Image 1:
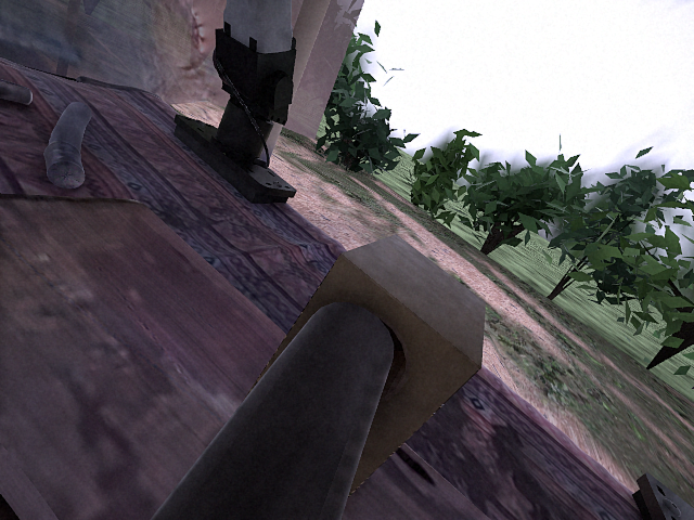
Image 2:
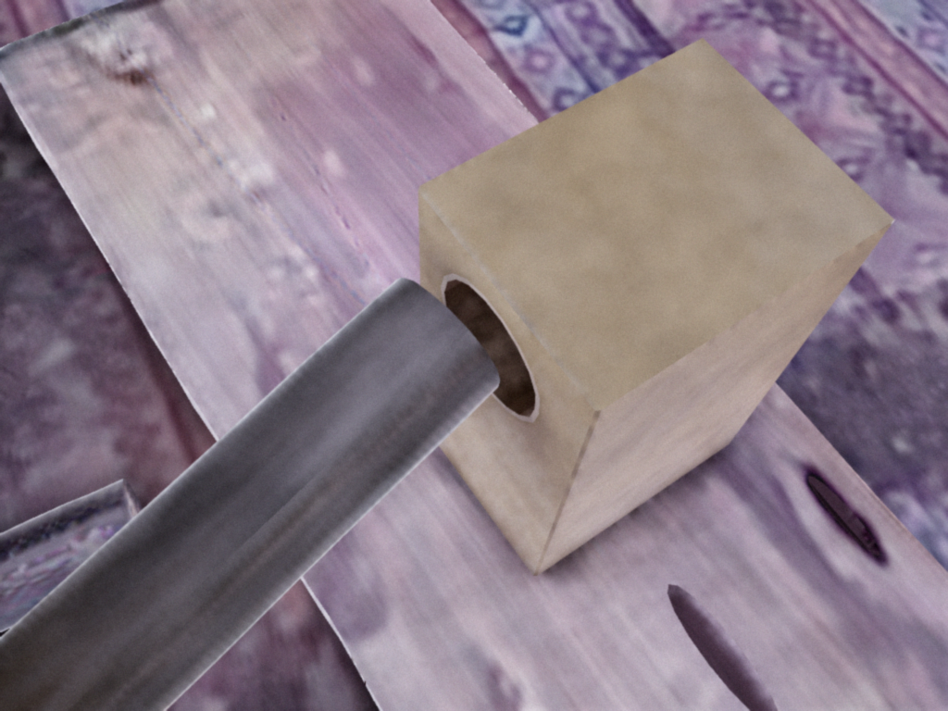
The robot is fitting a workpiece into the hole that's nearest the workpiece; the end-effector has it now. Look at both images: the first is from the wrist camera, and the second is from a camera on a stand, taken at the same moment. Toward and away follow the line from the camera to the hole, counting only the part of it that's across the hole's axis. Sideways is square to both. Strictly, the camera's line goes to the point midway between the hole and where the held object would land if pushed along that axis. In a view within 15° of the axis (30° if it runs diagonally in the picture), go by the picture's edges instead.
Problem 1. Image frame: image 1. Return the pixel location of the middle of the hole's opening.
[360, 355]
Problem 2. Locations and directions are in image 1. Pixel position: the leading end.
[349, 342]
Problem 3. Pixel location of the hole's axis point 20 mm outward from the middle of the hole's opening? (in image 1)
[326, 394]
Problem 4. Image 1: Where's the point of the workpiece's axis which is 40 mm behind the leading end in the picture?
[266, 498]
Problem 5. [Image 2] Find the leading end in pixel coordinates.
[447, 333]
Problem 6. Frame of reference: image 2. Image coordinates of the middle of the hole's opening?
[488, 348]
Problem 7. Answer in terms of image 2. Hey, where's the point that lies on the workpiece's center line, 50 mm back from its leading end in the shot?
[200, 565]
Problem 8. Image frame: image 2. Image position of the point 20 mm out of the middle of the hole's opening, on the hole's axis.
[382, 412]
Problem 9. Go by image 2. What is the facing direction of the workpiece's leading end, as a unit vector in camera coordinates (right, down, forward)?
[0.70, -0.67, 0.23]
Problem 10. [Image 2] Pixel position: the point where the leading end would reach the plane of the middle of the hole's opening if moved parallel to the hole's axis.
[474, 317]
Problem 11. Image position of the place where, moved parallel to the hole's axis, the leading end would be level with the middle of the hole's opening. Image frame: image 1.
[356, 334]
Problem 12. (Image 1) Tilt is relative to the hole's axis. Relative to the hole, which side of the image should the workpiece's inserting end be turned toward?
Right
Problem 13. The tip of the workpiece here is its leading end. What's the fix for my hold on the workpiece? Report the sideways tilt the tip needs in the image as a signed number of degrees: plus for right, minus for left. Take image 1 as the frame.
11°
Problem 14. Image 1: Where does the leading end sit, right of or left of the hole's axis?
Left
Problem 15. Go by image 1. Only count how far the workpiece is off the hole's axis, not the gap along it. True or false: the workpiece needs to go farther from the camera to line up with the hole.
True
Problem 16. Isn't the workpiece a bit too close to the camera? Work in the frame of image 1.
Yes
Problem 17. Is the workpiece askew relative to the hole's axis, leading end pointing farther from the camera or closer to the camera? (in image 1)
Closer
